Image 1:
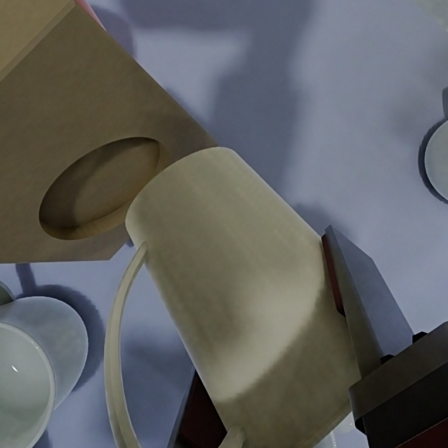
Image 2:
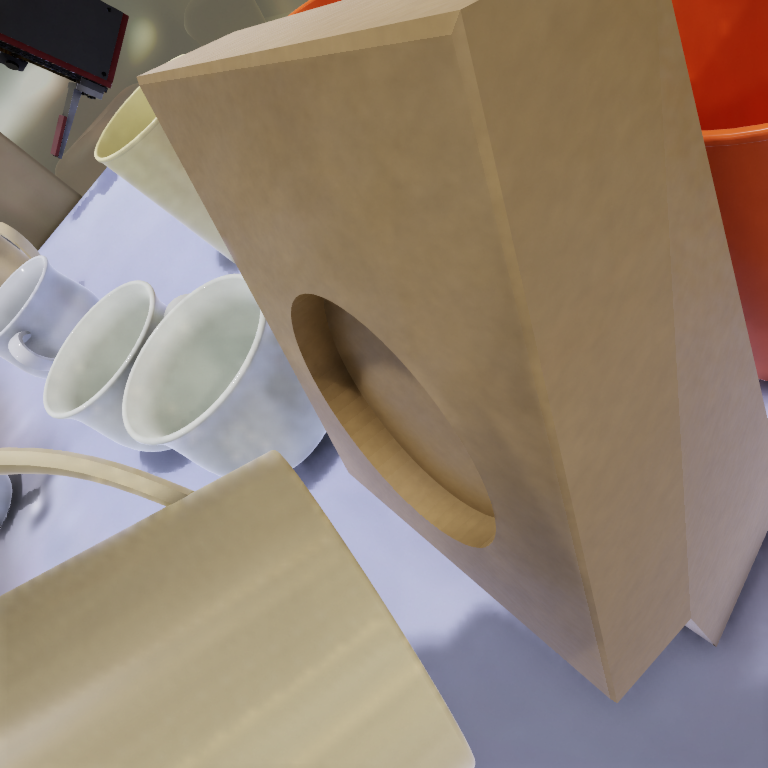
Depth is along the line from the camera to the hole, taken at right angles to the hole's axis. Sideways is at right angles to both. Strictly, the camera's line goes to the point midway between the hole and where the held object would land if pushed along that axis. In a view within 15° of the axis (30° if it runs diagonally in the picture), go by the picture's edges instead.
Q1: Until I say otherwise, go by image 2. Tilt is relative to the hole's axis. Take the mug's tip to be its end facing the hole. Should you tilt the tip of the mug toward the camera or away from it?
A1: away

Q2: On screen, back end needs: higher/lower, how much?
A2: Lower, 5°

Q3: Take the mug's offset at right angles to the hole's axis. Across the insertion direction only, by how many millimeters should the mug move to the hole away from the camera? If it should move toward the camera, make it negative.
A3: +10.2 mm

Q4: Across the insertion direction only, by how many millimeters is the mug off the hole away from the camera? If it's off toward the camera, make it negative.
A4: -10.2 mm

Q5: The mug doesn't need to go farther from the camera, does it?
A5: Yes, it does.

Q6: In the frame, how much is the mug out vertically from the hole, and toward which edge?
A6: 25.3 mm, toward the bottom edge
